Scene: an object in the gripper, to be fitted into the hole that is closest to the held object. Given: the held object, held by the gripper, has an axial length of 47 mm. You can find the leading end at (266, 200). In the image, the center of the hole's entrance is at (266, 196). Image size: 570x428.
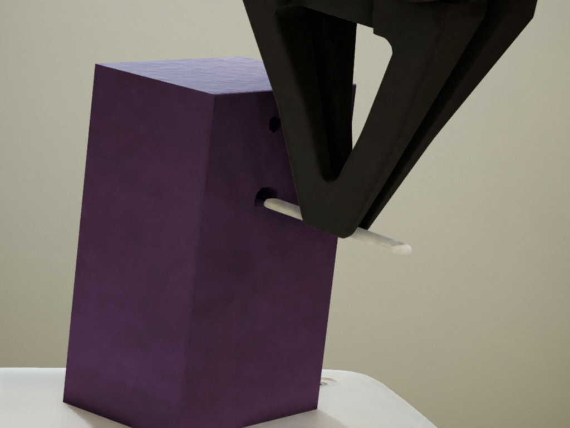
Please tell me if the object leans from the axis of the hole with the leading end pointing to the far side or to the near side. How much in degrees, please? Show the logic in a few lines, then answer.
Leading end at (266, 200)
30 mm back along its center line: (357, 232)
If it were straight, that would be at (349, 225)
The difference has a component of 10.2 px to the far side
At about 2.25 px/mm, that's 10.2 / 2.25 = 4.5 mm
Its rear end leans asin(4.5 / 30) = 9° that way, so its leading end points to the near side
Answer: 9° to the near side
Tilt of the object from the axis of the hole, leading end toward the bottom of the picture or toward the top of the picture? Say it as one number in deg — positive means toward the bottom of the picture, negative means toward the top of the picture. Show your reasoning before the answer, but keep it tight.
Leading end at (266, 200)
30 mm back along its center line: (357, 232)
If it were straight, that would be at (349, 225)
The difference has a component of 5.1 px toward the bottom of the picture
At about 3.75 px/mm, that's 5.1 / 3.75 = 1.4 mm
Its rear end leans asin(1.4 / 30) = 3° that way, so its leading end points toward the top of the picture
Answer: -3
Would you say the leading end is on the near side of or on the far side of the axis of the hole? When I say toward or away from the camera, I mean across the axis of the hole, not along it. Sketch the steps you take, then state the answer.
Leading end at (266, 200), hole at (266, 196)
Gap along the axis ≈ 3.8 mm
Pushed straight in, it lands at (255, 197)
Its miss has a component of 9.9 px to the near side
Scale that way ≈ 2.3 px/mm
Offset = 9.9 / 2.3 = 4.3 mm
Answer: near side
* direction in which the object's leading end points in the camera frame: [-0.82, -0.29, 0.50]
